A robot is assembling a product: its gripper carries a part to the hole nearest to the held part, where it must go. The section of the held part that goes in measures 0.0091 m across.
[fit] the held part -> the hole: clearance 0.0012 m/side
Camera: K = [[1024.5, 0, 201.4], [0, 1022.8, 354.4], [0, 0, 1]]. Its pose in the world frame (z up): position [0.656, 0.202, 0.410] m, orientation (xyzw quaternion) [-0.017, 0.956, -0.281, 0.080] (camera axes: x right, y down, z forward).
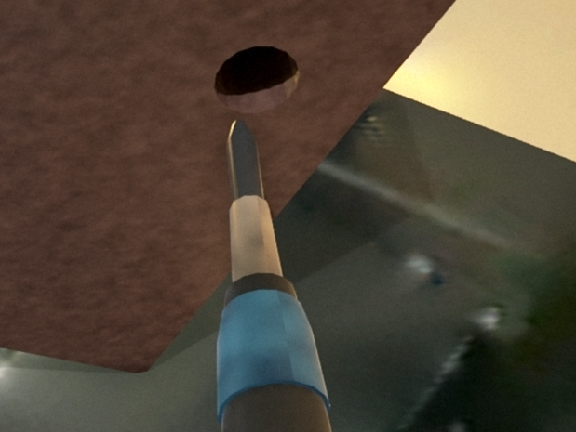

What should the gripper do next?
Swing the part's rear end 3° right and 5° away from the camera, pivoting on its leading end. Move the part 3.5 mm right and 1.9 mm away from the camera. Then guide it straight in.

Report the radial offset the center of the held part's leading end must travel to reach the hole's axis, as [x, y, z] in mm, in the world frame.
[-3.6, -0.7, -1.7]

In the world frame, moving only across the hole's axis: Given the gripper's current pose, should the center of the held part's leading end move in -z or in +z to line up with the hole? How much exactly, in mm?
-z, 1.7 mm

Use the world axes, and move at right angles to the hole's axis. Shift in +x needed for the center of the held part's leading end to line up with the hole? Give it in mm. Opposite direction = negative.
-3.6

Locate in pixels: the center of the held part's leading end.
(239, 124)

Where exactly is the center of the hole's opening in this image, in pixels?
(256, 80)

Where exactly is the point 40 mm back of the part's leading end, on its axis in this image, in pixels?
(268, 367)

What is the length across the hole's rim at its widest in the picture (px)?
86 px

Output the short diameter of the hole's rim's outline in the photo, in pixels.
65 px

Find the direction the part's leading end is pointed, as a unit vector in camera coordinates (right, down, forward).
[-0.05, -0.78, 0.62]

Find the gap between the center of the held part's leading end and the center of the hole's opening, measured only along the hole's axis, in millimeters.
9.2 mm

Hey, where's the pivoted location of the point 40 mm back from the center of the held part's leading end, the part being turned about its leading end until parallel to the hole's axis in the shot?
(293, 380)

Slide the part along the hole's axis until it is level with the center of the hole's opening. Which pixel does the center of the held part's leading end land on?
(228, 76)
